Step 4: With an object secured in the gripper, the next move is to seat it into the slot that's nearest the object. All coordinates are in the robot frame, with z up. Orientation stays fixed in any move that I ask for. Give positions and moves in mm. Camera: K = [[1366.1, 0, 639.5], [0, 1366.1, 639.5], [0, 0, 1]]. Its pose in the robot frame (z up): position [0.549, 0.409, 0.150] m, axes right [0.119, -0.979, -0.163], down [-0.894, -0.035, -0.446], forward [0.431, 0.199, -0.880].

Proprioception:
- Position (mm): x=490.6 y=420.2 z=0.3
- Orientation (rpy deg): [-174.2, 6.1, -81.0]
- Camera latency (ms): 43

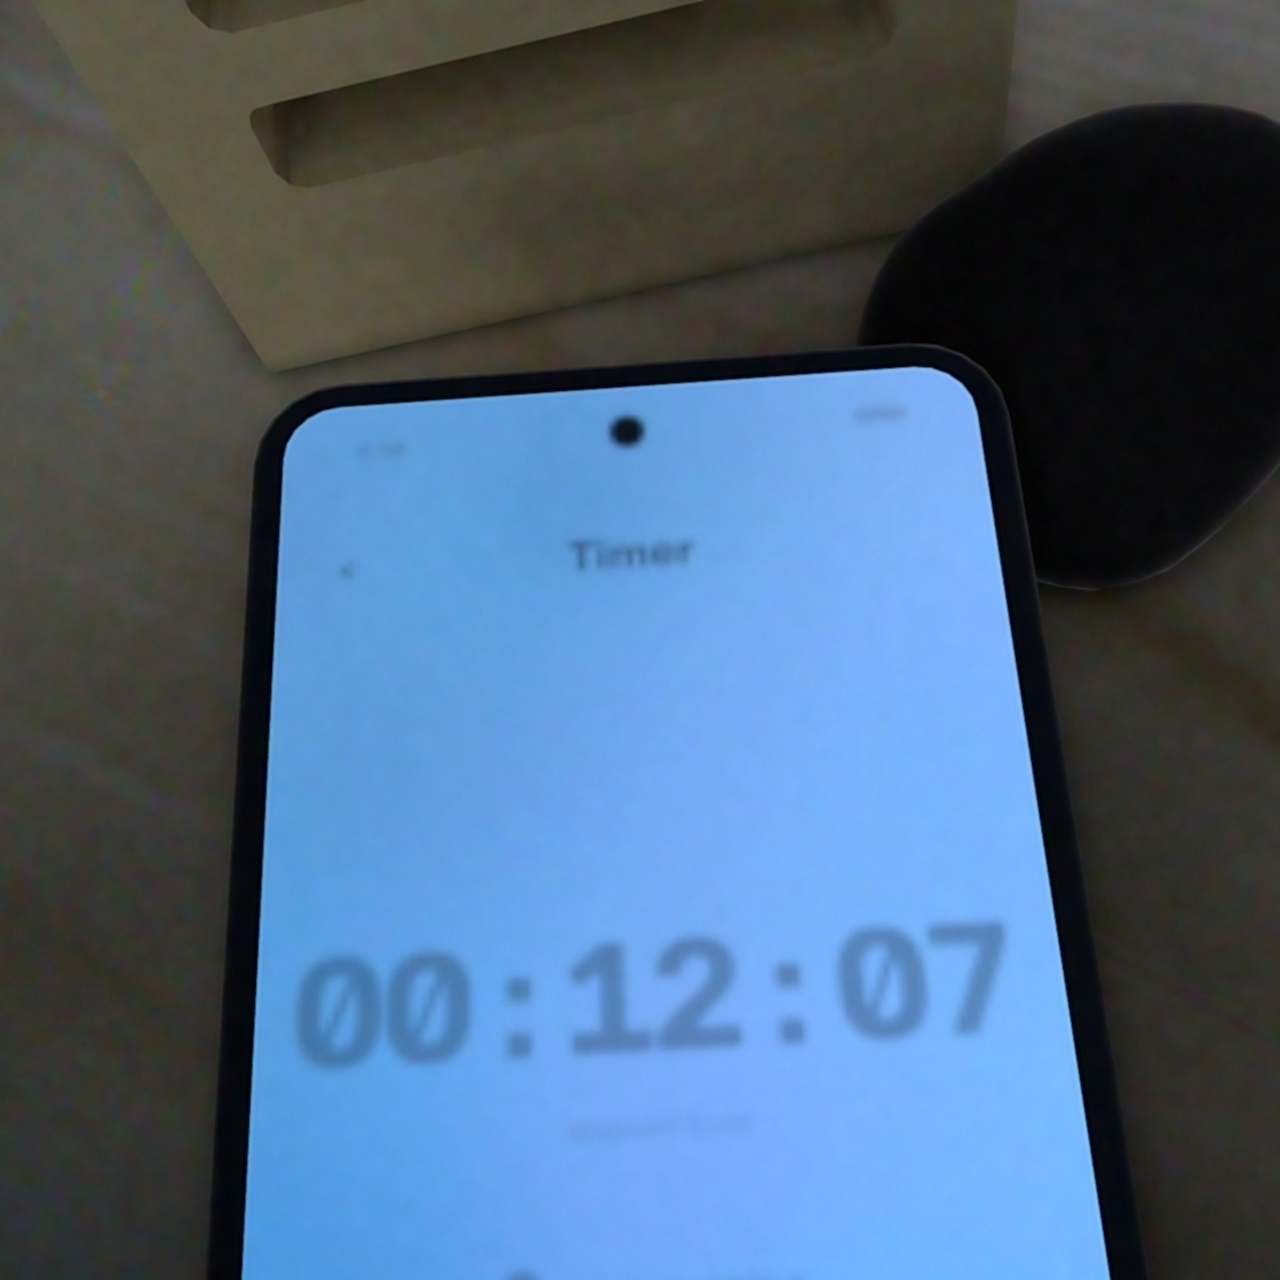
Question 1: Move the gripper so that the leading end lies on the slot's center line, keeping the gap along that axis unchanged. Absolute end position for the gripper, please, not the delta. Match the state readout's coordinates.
x=490.7 y=419.9 z=0.8

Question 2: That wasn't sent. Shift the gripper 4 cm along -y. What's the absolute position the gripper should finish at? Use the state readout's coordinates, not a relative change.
x=490.6 y=380.2 z=0.3
